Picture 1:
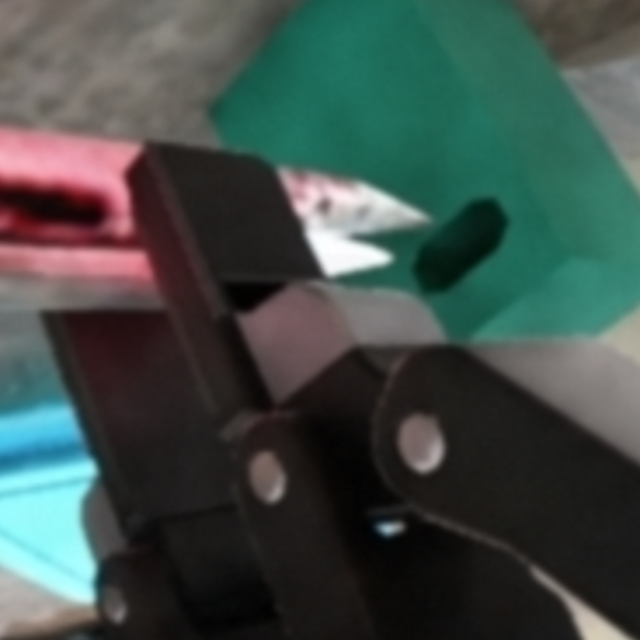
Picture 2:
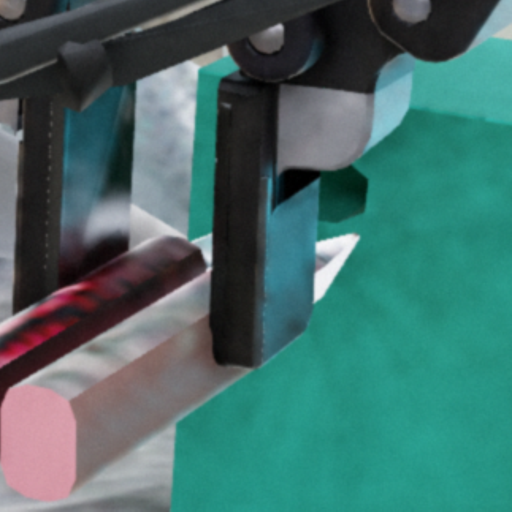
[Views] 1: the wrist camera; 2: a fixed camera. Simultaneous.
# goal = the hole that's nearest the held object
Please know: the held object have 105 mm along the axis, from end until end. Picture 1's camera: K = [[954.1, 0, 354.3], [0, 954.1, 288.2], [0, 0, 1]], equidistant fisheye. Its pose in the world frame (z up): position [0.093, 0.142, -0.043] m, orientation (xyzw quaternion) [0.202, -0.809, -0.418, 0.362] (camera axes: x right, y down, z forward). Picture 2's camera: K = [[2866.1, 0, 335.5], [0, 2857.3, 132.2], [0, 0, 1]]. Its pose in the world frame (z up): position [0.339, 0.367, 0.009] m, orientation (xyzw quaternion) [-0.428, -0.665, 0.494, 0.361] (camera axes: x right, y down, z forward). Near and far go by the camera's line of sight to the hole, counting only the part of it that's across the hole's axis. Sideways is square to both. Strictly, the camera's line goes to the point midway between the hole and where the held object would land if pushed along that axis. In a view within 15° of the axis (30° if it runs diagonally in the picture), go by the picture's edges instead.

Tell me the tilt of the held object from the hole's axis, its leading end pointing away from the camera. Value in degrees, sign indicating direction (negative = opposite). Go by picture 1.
0
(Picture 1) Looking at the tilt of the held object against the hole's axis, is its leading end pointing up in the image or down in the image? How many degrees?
Up, 1°
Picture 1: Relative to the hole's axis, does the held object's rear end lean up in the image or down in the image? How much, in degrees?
Down, 1°
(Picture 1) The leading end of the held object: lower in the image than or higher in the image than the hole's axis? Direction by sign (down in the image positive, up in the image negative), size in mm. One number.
-0.3
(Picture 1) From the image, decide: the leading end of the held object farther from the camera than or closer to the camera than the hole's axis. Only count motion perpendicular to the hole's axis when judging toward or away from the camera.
Farther
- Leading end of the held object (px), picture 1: [411, 240]
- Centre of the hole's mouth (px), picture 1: [458, 246]
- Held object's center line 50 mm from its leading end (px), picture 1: [192, 222]
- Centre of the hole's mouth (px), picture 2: [298, 183]
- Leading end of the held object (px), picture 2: [323, 230]
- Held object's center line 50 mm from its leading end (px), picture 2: [181, 317]
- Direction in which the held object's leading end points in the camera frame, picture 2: [0.37, -0.20, 0.91]
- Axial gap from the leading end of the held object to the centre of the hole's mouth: 3.4 mm
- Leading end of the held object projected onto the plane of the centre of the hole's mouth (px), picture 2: [331, 224]
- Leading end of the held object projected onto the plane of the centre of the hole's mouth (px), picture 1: [423, 241]
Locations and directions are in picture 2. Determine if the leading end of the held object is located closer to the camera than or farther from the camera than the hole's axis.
Closer
